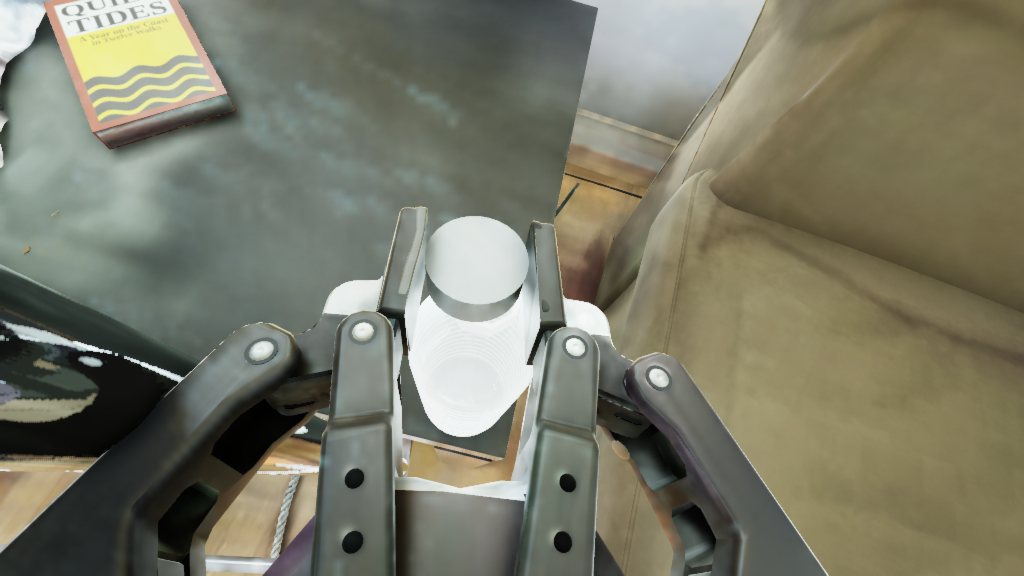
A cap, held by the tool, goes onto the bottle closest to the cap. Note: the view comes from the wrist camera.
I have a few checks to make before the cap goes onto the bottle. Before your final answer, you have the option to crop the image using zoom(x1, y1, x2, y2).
zoom(390, 180, 570, 360)
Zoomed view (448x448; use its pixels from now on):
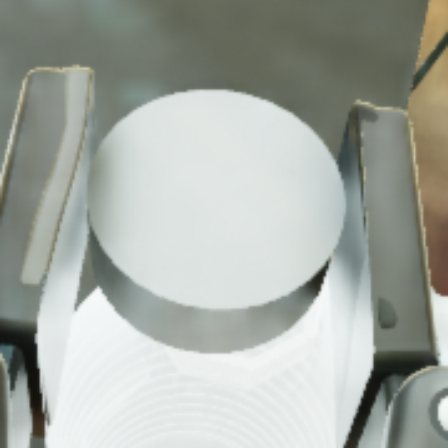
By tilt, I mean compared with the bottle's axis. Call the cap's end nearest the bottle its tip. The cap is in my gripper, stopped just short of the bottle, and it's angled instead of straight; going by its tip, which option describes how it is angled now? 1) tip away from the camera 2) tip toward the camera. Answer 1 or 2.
2
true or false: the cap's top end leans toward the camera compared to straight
false
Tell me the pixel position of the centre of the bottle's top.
(239, 281)
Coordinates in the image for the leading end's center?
(211, 244)
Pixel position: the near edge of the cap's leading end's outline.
(190, 352)
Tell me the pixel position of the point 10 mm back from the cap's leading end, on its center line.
(216, 202)
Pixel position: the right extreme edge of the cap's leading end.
(328, 265)
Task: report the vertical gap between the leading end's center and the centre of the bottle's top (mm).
9.4 mm
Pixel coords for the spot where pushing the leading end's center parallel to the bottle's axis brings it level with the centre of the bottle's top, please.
(206, 275)
